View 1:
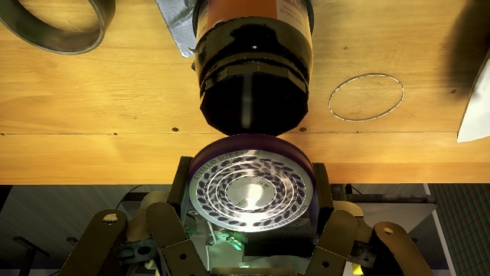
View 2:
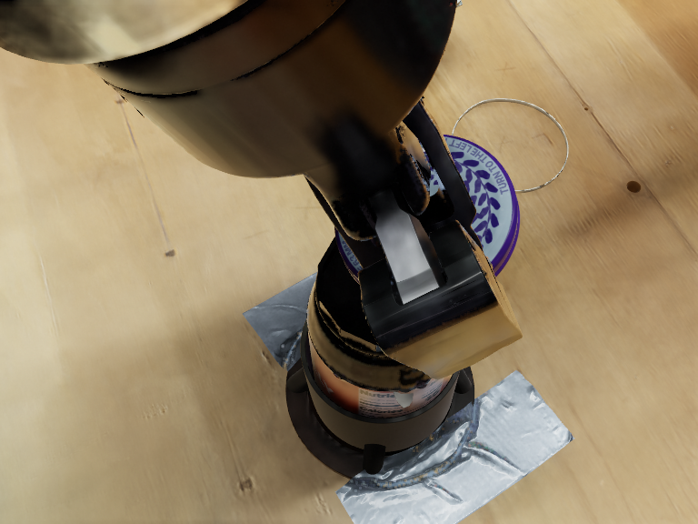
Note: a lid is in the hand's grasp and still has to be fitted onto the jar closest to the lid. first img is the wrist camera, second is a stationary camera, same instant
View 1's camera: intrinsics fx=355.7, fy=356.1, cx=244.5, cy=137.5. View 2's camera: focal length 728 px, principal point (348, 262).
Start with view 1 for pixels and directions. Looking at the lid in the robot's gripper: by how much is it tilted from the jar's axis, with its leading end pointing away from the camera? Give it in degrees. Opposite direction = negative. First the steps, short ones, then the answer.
If it were straight, the lid would be seen about 63° from end-on
It's seen about 48° from end-on
Its back end leans 63 - 48 = 15° closer to the camera, so its leading end points farther from the camera
Final answer: 15
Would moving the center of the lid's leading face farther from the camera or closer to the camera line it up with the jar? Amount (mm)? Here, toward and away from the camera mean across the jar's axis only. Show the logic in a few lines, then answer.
View 1: leading end at (250, 181), jar at (254, 109)
View 2: leading end at (426, 223), jar at (389, 277)
Let g be the gap along the axis, d the offset away from view 1's camera, and s the offset to the right in view 1
s ≈ -2.5 mm
In view 1 it looks 37.1 mm out along the axis: 0.78 g + 0.62 d = 37.1
In view 2 it looks 11.8 mm across the axis (right is positive): 0.88 d - 0.48 s = 11.8
Solving: g = 38.0 mm, d = 12.0 mm
Final answer: 12.0 mm closer
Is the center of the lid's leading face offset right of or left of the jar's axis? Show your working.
Leading end at (250, 181), jar at (254, 109)
Gap along the axis ≈ 37.8 mm
Pushed straight on, it lands at (250, 123)
Its miss has a component of 4.4 px left
Scale that way ≈ 1.77 px/mm
Offset = 4.4 / 1.77 = 2.5 mm
Final answer: left
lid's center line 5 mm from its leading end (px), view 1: (250, 188)
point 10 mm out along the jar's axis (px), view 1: (254, 124)
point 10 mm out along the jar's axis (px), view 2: (390, 266)
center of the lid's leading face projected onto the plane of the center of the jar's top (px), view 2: (418, 272)
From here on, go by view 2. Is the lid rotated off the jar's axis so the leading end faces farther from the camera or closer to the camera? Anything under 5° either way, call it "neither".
farther
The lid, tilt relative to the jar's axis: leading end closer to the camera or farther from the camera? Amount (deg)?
8° farther
